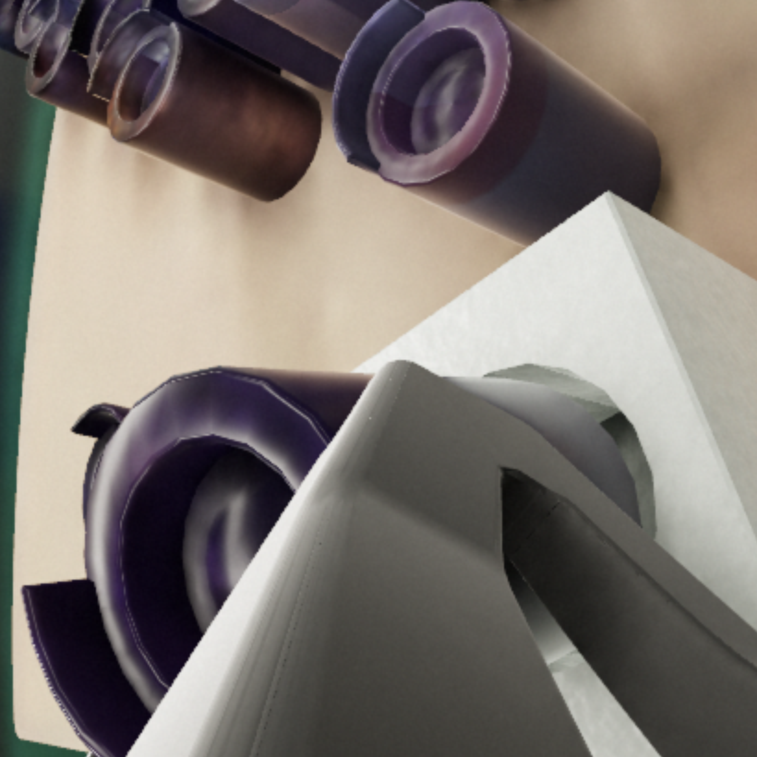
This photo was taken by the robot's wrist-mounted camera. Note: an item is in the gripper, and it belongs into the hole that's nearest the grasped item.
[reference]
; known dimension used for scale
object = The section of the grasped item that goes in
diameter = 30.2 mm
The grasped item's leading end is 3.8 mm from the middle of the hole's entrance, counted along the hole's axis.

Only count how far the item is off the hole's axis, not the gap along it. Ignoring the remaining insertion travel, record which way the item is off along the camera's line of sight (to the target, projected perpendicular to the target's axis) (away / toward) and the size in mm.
Toward, 1.9 mm

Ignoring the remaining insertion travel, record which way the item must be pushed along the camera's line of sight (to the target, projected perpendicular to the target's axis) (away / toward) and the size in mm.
Away, 1.9 mm

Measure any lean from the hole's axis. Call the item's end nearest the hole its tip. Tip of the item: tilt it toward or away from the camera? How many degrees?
Toward, 10°

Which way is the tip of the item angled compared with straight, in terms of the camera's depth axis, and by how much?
Away from the camera, 10°

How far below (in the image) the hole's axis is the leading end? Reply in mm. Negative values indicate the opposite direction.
0.2

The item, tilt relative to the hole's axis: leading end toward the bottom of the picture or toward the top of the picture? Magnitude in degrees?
9° up

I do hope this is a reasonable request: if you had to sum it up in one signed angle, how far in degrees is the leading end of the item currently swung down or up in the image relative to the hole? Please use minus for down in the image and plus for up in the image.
+9°
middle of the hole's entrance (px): [514, 520]
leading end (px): [506, 522]
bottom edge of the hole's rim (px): [498, 678]
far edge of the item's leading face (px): [386, 512]
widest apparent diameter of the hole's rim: 315 px
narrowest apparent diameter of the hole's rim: 255 px
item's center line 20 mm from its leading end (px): [399, 547]
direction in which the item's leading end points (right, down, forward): [0.46, 0.17, 0.87]
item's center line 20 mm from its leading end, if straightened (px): [370, 506]
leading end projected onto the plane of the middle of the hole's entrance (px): [528, 524]
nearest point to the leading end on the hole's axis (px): [492, 518]
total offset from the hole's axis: 2.0 mm
